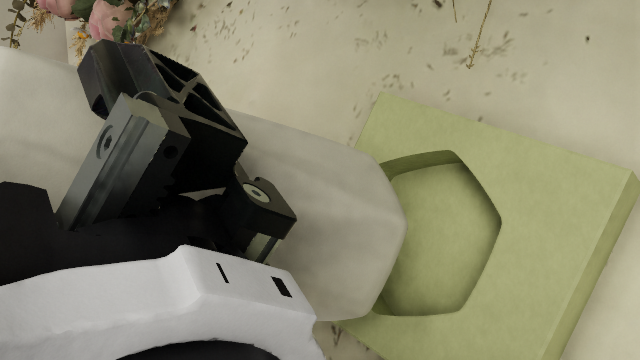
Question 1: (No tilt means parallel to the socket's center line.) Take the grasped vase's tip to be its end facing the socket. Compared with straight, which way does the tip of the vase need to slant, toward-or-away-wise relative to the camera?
Away from the camera
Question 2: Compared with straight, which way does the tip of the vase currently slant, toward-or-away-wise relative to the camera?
Toward the camera
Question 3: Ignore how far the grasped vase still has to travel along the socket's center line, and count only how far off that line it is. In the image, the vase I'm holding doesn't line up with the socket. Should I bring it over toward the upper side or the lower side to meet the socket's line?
upper
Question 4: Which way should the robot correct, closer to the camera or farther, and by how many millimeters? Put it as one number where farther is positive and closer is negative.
-22 mm
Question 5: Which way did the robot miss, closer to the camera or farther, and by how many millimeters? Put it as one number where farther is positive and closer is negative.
+22 mm
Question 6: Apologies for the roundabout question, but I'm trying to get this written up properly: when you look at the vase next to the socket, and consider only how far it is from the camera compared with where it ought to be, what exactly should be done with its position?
Move it closer to the camera
